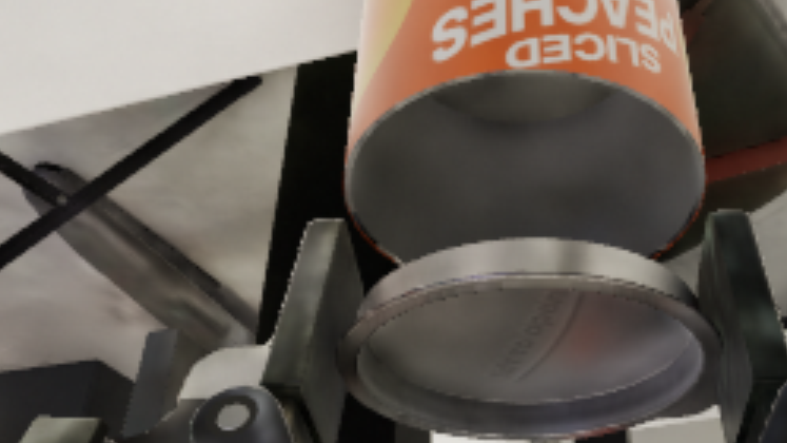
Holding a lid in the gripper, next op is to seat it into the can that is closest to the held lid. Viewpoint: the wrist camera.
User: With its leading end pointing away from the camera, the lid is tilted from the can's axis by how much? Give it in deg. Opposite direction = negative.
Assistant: -1

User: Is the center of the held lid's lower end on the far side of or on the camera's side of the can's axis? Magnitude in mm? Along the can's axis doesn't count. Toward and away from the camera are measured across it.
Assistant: far side, 11 mm

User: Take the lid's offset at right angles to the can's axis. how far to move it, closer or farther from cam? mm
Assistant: closer, 11 mm

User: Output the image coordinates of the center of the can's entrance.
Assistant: [525, 200]

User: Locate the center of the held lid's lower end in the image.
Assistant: [529, 334]

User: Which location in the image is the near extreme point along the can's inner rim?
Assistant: [522, 69]

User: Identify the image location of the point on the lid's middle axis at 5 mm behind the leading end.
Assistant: [529, 359]

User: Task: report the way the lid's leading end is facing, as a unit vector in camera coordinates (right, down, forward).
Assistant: [-0.02, -0.87, 0.50]

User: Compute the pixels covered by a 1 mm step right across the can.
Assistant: 5.6

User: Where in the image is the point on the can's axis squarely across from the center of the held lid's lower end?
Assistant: [527, 303]

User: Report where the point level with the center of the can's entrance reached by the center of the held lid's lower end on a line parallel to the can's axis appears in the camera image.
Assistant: [526, 235]
